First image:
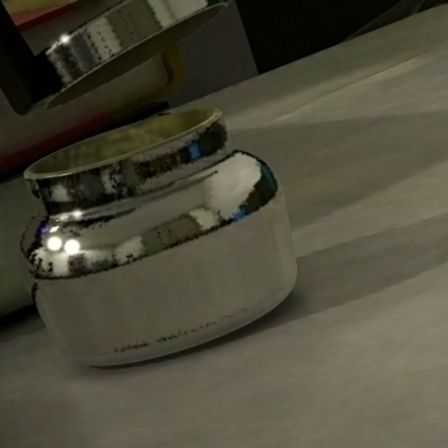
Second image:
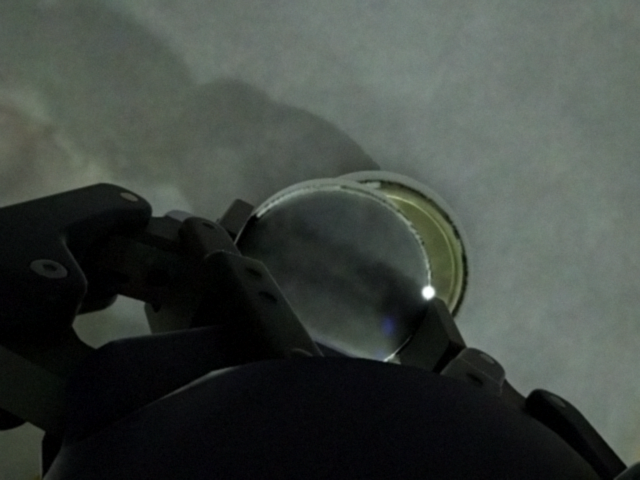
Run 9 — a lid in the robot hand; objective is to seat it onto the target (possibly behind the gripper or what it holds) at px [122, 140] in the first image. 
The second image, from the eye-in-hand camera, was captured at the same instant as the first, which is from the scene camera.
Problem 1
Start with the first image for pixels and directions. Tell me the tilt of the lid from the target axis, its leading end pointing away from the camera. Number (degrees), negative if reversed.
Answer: -11
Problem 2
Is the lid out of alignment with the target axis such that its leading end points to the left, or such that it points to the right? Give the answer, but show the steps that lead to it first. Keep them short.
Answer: Leading end at (136, 56)
10 mm back along its center line: (119, 27)
If it were straight, that would be at (125, 24)
The difference has a component of 7.0 px to the left
At about 3.36 px/mm, that's 7.0 / 3.36 = 2.1 mm
Its back end leans asin(2.1 / 10) = 12° that way, so its leading end points to the right
Answer: Right
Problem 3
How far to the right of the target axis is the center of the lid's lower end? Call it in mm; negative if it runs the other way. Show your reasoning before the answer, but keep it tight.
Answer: Leading end at (136, 56), target at (122, 140)
Gap along the axis ≈ 20.9 mm
Pushed straight on, it lands at (158, 122)
Its miss has a component of 39.9 px to the right
Scale that way ≈ 3.37 px/mm
Offset = 39.9 / 3.37 = 11.8 mm
Answer: +11.8
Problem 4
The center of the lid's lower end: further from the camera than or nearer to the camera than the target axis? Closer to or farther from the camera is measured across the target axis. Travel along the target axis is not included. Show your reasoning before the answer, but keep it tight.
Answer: Leading end at (136, 56), target at (122, 140)
Gap along the axis ≈ 20.9 mm
Pushed straight on, it lands at (158, 122)
Its miss has a component of 6.4 px further from the camera
Scale that way ≈ 0.46 px/mm
Offset = 6.4 / 0.46 = 13.9 mm
Answer: Further
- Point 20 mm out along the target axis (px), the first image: (100, 76)
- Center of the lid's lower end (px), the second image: (329, 274)
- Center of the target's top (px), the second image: (379, 270)
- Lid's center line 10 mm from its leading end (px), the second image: (329, 284)
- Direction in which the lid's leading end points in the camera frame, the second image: [0.01, -0.26, 0.97]
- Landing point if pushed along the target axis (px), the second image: (328, 272)
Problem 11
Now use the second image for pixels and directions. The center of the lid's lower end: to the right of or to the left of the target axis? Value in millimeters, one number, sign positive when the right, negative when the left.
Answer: -18.4
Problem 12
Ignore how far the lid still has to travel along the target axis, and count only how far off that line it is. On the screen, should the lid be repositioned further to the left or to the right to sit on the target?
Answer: It should be repositioned further to the right.
